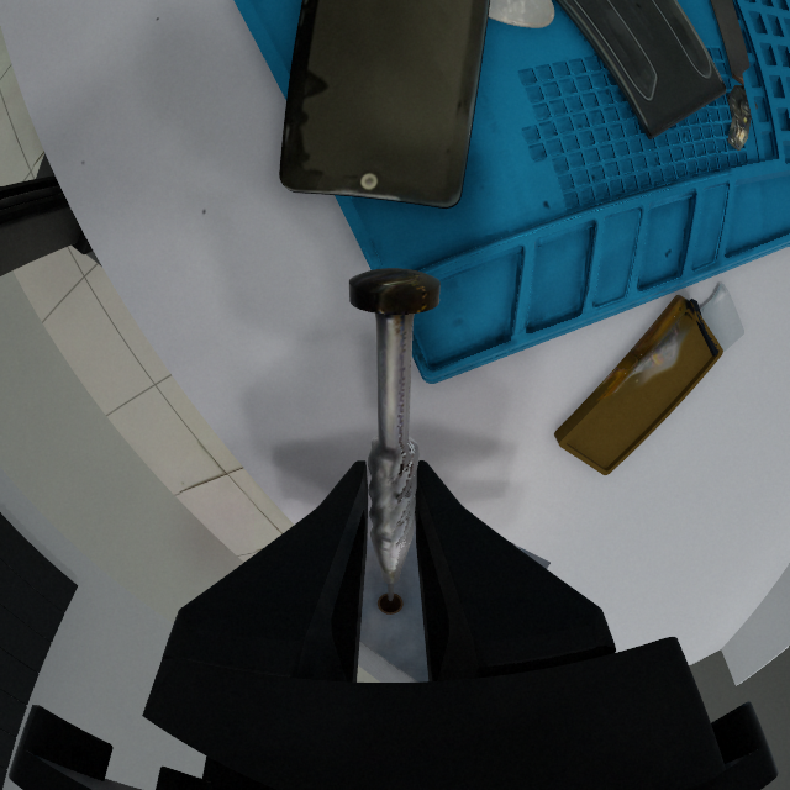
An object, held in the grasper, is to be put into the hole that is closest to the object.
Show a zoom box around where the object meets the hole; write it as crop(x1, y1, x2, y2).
crop(330, 520, 460, 650)
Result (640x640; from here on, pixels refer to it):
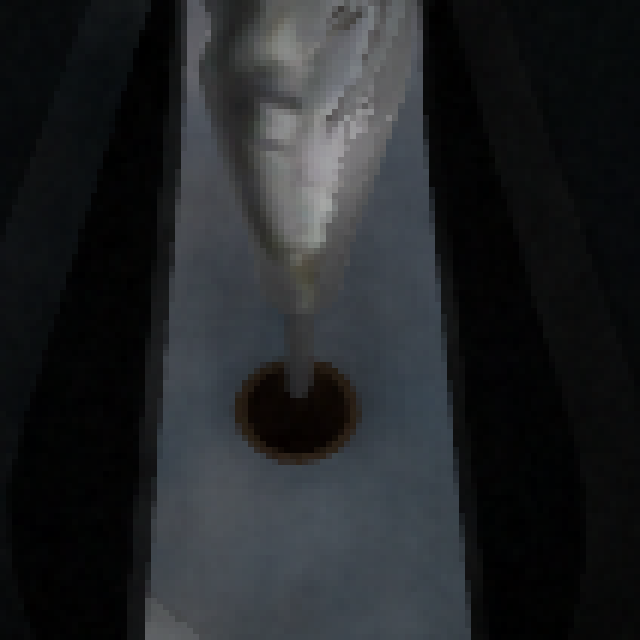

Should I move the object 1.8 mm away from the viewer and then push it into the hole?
Not yet. That move goes the wrong way. Shift the object 1.8 mm toward the viewer. Then slide it straight in.

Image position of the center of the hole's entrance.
[297, 410]

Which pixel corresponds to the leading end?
[299, 387]

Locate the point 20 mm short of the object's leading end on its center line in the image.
[299, 268]

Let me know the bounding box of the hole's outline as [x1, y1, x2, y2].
[246, 367, 348, 453]

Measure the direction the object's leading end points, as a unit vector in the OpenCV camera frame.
[-0.01, 0.85, 0.53]

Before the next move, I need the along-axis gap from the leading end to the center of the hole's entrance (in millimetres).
0.7

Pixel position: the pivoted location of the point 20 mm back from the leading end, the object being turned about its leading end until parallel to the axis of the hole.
[299, 268]

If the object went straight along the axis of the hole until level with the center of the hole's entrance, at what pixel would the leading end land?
[299, 391]
